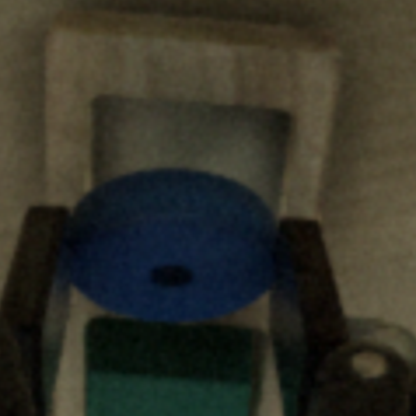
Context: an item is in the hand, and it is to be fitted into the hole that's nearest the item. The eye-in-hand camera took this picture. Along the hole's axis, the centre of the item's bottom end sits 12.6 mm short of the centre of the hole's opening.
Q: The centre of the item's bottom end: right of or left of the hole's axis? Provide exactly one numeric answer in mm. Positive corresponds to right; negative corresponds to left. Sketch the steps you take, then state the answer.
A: Leading end at (172, 226), hole at (185, 194)
Gap along the axis ≈ 12.6 mm
Pushed straight in, it lands at (176, 192)
Its miss has a component of 8.4 px left
Scale that way ≈ 5.19 px/mm
Offset = 8.4 / 5.19 = 1.6 mm
Final answer: -1.6

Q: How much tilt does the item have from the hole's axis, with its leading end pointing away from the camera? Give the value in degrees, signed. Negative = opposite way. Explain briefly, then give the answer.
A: If it were straight, the item would be seen about 32° from end-on
It's seen about 57° from end-on
Its back end leans 57 - 32 = 25° farther from the camera, so its leading end points closer to the camera
Final answer: -25

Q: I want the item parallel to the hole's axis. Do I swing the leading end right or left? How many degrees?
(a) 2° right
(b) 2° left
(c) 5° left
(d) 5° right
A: d
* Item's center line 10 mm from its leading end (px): (171, 274)
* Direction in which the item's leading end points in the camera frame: [-0.01, -0.81, 0.59]
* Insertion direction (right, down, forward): [0.04, -0.48, 0.88]
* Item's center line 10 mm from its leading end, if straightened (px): (168, 257)
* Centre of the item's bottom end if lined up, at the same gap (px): (181, 228)
